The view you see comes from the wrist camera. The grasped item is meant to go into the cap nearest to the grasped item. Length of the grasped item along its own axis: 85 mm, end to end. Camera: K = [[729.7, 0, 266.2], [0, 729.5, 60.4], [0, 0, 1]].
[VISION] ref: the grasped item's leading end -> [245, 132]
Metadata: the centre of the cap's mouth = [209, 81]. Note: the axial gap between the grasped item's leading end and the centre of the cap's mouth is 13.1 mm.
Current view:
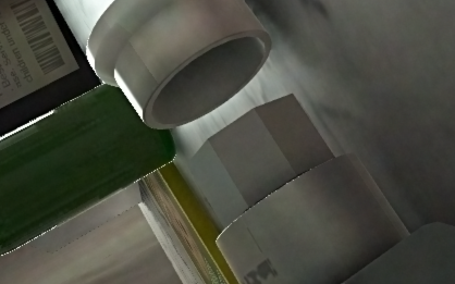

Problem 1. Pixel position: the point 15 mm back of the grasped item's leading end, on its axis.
[289, 203]
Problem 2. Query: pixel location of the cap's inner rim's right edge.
[264, 43]
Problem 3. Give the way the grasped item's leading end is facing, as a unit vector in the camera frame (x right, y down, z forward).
[-0.53, -0.80, 0.30]
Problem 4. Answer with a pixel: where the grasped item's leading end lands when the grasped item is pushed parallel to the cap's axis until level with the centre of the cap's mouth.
[206, 77]
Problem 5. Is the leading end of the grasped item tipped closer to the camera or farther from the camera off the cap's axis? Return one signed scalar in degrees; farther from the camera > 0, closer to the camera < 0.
-4
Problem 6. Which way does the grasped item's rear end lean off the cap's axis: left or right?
Left
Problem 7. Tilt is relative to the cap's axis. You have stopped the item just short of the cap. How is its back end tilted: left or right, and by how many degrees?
Left, 3°
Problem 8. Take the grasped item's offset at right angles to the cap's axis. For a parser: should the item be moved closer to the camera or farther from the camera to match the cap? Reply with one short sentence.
It should be moved farther from the camera.
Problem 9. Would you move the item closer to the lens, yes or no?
No
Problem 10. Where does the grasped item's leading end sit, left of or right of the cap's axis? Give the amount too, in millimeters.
0.0 mm
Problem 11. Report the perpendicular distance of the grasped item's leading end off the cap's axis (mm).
3.0
